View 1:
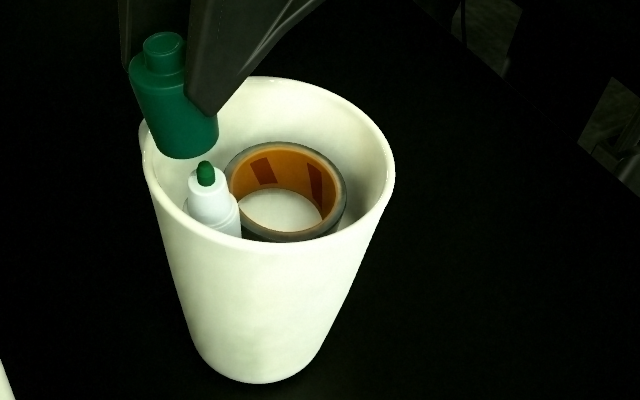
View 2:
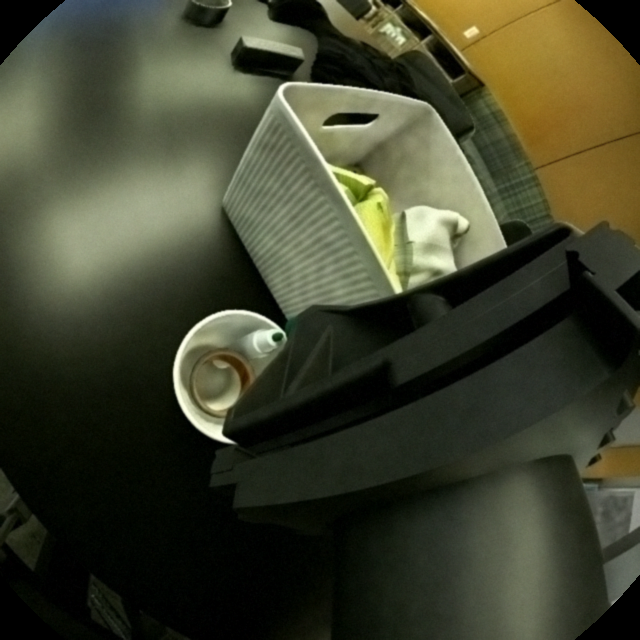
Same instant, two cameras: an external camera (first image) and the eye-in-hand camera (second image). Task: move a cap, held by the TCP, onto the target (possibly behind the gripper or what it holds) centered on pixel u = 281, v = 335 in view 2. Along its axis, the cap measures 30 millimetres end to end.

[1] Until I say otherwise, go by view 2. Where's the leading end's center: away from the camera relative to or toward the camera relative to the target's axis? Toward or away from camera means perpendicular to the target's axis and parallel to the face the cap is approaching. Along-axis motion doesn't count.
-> away

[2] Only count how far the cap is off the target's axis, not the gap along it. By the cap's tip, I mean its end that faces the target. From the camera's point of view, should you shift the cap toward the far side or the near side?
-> The near side

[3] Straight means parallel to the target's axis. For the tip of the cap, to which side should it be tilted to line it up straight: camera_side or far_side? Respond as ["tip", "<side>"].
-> ["tip", "far_side"]

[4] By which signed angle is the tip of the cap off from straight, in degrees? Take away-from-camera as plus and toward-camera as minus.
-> -9°
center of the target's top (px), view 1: [204, 163]
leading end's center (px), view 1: [187, 137]
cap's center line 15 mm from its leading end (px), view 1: [176, 94]
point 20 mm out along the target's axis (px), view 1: [203, 108]
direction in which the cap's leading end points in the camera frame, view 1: [0.04, 0.64, 0.77]
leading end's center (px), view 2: [296, 331]
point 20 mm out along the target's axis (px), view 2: [298, 331]
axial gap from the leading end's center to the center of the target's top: 10.6 mm
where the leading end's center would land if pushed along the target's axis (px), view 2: [287, 333]
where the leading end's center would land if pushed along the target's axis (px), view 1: [189, 165]
